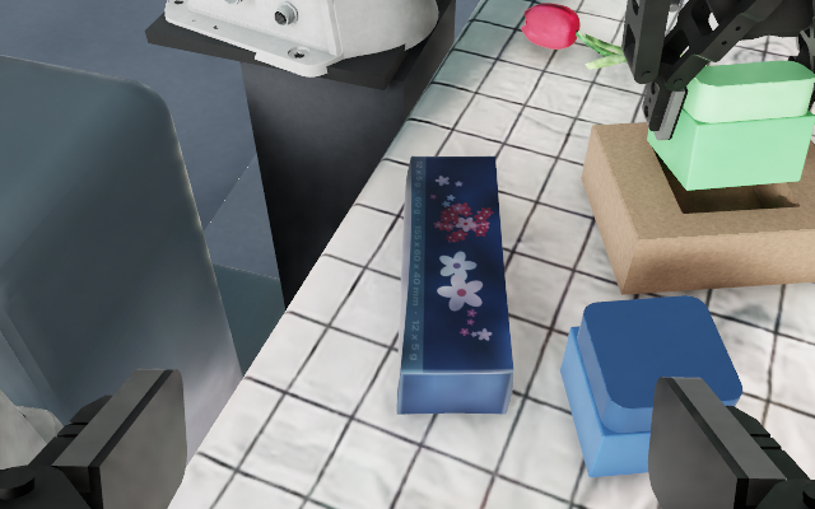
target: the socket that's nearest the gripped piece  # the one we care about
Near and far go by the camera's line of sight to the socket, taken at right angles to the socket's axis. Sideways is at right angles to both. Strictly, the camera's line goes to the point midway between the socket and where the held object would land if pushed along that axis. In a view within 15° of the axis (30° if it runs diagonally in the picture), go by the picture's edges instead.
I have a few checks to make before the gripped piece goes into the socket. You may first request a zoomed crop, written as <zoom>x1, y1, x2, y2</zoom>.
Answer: <zoom>545, 20, 815, 290</zoom>
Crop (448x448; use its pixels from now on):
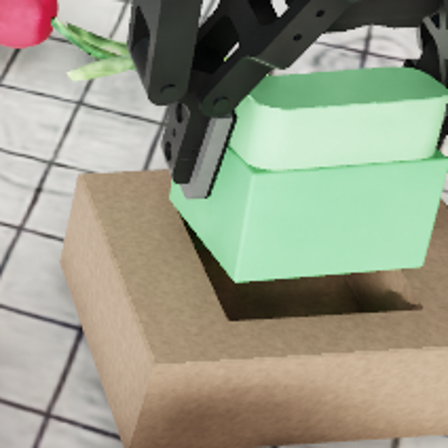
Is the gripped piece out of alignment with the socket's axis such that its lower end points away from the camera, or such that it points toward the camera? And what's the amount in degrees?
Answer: Toward, 11 deg
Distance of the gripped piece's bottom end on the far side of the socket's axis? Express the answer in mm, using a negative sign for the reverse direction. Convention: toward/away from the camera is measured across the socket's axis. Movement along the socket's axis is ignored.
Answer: -8
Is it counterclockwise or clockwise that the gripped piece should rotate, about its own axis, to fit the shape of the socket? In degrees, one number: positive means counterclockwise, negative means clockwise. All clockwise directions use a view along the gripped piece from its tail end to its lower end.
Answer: -1
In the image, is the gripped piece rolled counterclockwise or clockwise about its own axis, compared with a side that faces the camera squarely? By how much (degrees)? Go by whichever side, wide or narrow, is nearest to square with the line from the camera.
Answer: Counterclockwise, 27 deg
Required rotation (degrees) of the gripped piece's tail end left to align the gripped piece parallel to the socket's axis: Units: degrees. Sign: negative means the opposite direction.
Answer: -8
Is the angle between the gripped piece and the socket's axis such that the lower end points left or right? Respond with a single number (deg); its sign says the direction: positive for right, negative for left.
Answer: 8
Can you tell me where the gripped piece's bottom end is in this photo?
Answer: (289, 231)
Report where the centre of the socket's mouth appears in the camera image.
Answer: (291, 249)
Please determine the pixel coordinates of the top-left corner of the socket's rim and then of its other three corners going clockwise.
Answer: (170, 194), (348, 184), (424, 309), (228, 321)
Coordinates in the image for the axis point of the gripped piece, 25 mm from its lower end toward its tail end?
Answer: (302, 163)
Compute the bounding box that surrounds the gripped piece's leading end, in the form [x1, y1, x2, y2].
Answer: [168, 185, 424, 283]
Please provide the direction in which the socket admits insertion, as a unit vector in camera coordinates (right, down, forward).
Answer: [0.00, 0.68, 0.73]
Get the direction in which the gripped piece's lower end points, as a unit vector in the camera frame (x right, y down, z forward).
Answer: [0.04, 0.83, 0.55]
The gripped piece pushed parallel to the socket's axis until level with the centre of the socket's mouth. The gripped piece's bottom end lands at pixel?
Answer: (278, 259)
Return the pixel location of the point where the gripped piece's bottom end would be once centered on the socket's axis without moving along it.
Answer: (302, 221)
